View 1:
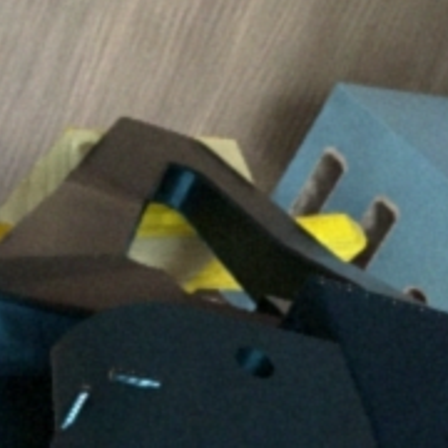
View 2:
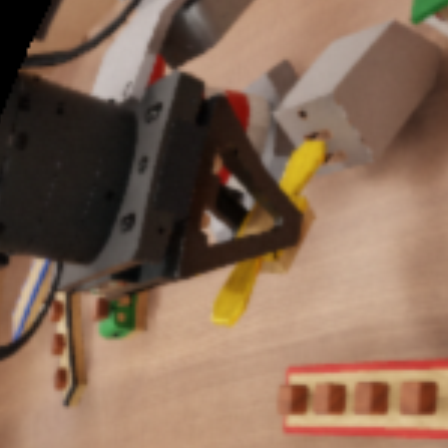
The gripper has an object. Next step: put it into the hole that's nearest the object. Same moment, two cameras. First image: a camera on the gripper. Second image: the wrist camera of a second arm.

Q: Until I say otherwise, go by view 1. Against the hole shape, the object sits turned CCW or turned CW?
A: CW
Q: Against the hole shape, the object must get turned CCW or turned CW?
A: CCW
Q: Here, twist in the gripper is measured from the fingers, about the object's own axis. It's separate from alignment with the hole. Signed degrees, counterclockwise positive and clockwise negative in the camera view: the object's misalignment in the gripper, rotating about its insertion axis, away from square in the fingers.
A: -18.2°
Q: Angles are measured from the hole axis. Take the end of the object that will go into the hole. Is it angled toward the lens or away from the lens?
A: Toward the lens
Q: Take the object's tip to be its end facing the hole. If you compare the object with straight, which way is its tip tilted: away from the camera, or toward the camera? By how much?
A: Toward the camera, 4.3 degrees
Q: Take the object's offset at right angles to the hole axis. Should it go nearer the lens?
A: Yes
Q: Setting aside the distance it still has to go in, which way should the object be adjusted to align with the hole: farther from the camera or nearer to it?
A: Nearer
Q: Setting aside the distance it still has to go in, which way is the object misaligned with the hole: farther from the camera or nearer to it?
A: Farther
